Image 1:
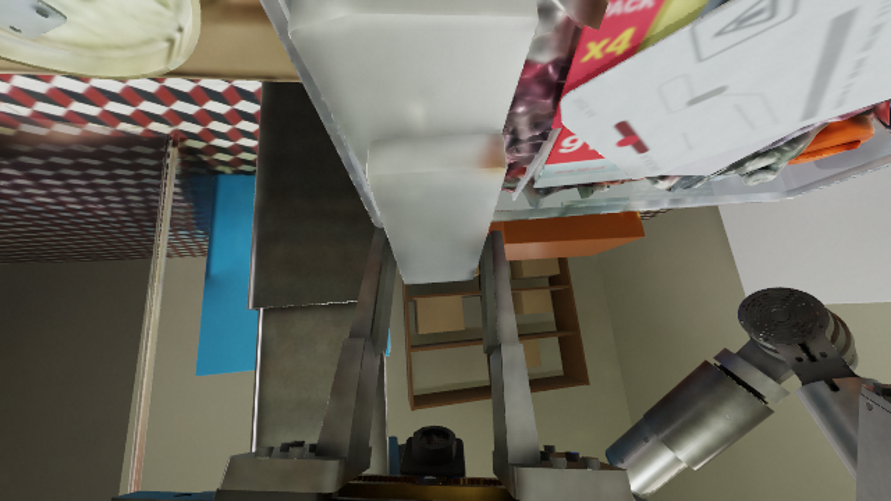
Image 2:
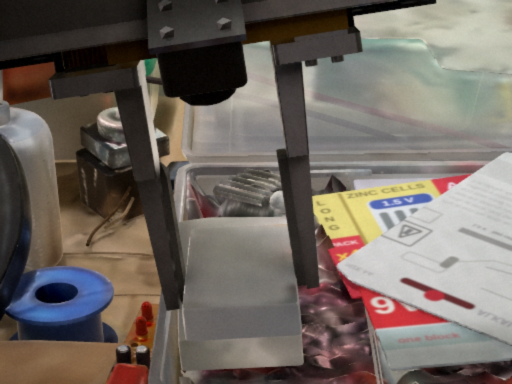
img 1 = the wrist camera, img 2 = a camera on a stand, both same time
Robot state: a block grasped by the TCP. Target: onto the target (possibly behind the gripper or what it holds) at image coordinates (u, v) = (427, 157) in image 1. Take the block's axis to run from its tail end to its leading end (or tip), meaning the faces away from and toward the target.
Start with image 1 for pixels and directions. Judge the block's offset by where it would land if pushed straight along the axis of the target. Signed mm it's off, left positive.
-2 mm
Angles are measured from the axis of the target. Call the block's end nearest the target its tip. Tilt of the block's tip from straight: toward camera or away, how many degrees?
Away, 12°
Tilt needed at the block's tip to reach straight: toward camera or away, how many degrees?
Toward, 12°
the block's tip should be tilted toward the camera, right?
yes
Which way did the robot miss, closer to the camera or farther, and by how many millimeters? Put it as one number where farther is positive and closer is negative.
+30 mm
